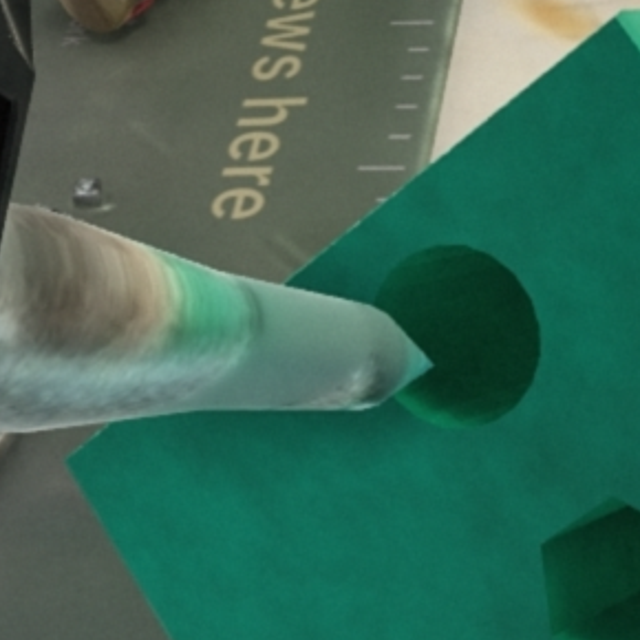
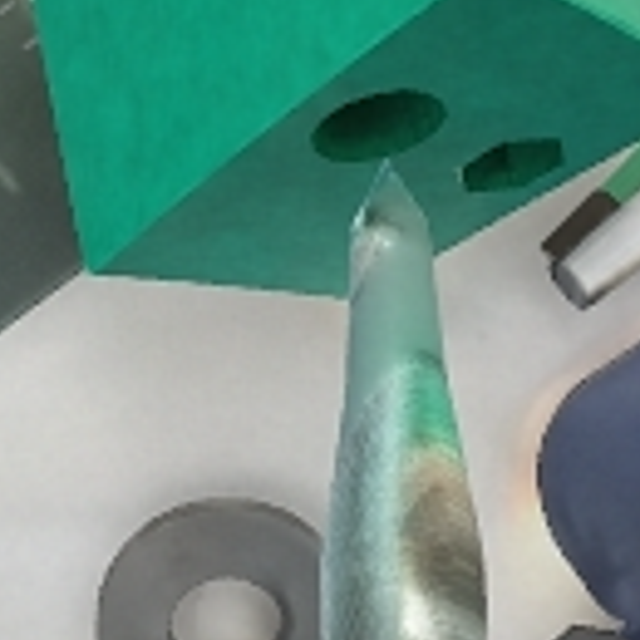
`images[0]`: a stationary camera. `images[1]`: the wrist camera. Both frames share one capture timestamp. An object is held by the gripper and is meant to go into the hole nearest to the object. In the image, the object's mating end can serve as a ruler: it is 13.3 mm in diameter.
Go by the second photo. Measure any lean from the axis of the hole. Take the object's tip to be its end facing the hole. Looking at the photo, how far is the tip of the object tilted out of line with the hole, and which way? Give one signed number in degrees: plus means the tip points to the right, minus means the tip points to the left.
11°
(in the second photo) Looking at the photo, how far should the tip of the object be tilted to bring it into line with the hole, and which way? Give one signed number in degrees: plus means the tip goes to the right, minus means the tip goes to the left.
-11°
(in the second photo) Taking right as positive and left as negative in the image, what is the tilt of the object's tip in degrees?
11°
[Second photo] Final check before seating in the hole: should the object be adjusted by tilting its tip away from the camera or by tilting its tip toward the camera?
It should be adjusted by tilting its tip 10° toward the camera.
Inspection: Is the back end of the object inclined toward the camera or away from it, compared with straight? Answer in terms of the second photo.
The back end is inclined 10° toward the camera.
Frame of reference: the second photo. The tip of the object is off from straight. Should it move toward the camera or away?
toward
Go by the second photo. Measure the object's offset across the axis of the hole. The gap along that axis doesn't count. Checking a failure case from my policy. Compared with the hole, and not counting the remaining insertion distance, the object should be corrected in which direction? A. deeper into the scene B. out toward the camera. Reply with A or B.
B
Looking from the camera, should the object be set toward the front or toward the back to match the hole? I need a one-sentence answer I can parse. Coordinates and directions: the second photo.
It should be set toward the front.
